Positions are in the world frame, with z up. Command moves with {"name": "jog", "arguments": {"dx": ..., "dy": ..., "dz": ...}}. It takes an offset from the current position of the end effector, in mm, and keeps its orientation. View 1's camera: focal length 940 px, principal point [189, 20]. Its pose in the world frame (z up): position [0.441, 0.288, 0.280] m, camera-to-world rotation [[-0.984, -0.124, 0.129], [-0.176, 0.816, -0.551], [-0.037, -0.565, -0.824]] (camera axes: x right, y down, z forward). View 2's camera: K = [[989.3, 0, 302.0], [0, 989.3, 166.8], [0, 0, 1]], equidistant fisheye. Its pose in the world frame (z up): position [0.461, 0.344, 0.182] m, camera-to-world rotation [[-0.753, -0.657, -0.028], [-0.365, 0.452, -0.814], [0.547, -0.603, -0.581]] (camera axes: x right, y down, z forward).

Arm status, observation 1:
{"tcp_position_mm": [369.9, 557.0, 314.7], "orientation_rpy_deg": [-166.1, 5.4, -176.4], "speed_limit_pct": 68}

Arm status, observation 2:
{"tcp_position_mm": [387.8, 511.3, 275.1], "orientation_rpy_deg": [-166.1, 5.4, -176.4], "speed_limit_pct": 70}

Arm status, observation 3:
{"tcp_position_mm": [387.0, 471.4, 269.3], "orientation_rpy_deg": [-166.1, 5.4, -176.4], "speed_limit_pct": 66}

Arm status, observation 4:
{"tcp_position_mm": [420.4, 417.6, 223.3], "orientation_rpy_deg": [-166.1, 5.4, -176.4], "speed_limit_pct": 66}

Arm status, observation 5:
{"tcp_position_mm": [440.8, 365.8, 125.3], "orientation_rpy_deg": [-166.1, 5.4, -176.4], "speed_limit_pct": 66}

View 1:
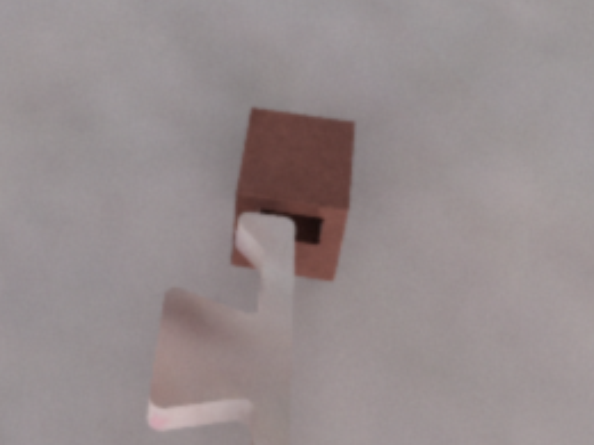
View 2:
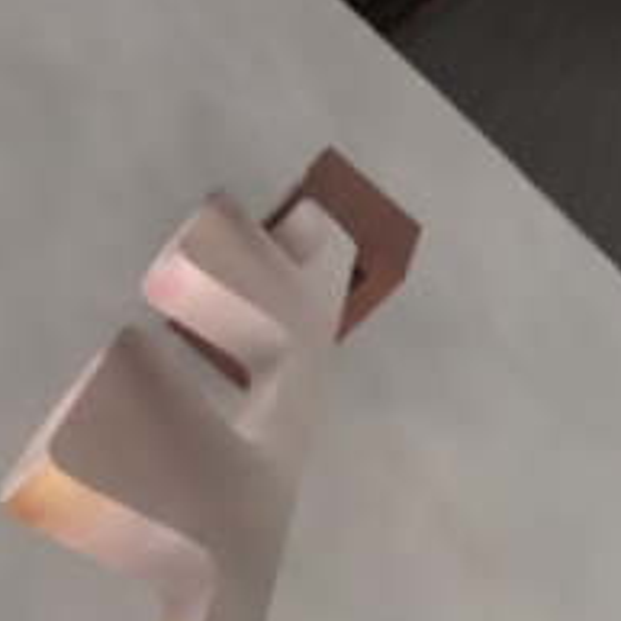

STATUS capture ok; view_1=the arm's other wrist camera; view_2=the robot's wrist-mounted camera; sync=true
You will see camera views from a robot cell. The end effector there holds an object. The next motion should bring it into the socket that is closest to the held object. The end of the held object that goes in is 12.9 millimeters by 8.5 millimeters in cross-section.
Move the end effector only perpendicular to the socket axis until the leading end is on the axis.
{"name": "jog", "arguments": {"dx": -5.6, "dy": 1.8, "dz": -7.8}}
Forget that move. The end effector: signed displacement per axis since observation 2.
[53.0, -145.5, -149.8]
